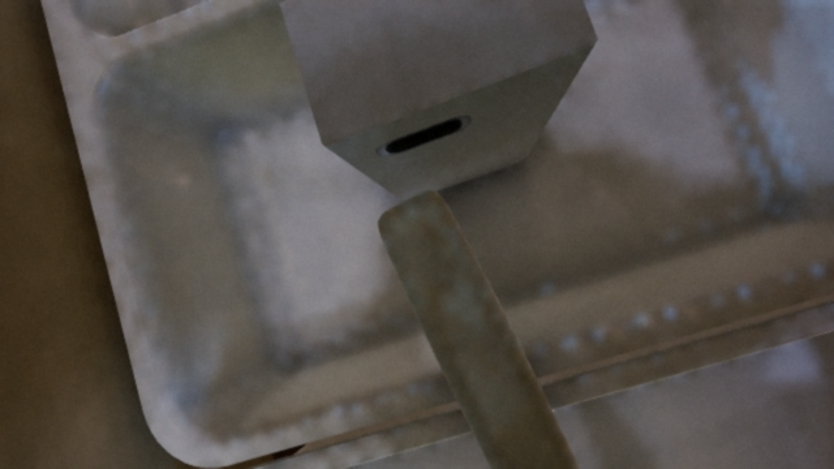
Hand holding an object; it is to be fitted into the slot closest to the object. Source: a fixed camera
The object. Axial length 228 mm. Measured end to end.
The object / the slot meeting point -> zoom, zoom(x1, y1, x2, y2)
zoom(210, 20, 590, 400)
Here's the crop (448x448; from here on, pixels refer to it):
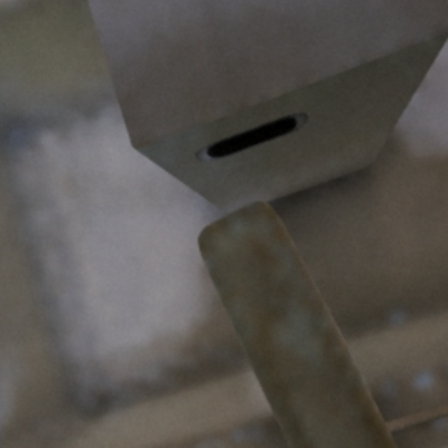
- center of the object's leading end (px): [229, 214]
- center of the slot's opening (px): [251, 138]
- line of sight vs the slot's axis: 71.0 deg
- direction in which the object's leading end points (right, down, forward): [-0.42, -0.88, 0.23]
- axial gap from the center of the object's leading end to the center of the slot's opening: 12.8 mm
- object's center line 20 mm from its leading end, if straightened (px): [265, 328]

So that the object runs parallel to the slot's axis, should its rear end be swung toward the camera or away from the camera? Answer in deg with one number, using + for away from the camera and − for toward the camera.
8.4

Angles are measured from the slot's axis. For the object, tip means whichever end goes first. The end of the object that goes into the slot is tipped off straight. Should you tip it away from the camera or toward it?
toward

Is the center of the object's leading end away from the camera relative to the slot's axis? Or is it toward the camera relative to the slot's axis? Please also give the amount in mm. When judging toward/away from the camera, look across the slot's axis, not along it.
4.4 mm toward

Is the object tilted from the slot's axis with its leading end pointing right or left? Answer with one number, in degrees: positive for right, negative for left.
-8.3

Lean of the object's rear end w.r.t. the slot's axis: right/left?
right
